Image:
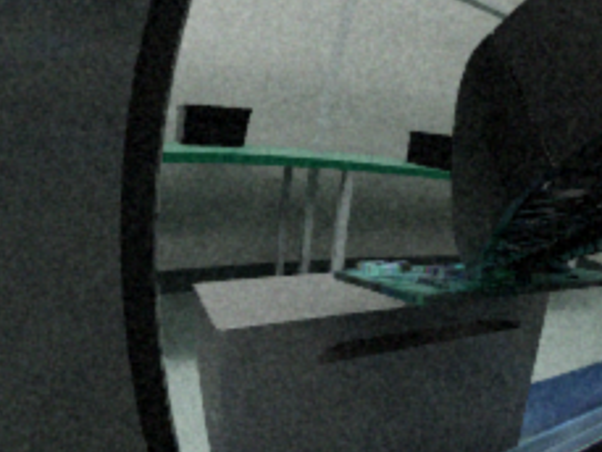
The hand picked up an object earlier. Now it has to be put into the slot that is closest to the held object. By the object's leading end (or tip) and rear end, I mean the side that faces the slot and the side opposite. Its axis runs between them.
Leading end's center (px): (453, 264)
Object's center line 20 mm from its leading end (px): (511, 275)
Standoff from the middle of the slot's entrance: 1.9 mm
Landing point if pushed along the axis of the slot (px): (449, 262)
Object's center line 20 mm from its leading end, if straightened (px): (509, 288)
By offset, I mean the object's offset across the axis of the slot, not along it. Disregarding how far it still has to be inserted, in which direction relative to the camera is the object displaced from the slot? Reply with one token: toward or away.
toward
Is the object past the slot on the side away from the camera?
No
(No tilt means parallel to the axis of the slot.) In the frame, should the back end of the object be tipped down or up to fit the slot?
down
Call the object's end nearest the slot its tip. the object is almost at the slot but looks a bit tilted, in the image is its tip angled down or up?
its tip is angled down.
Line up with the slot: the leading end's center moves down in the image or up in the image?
Down
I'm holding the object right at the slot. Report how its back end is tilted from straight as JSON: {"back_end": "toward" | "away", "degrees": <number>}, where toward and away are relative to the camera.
{"back_end": "toward", "degrees": 3.6}
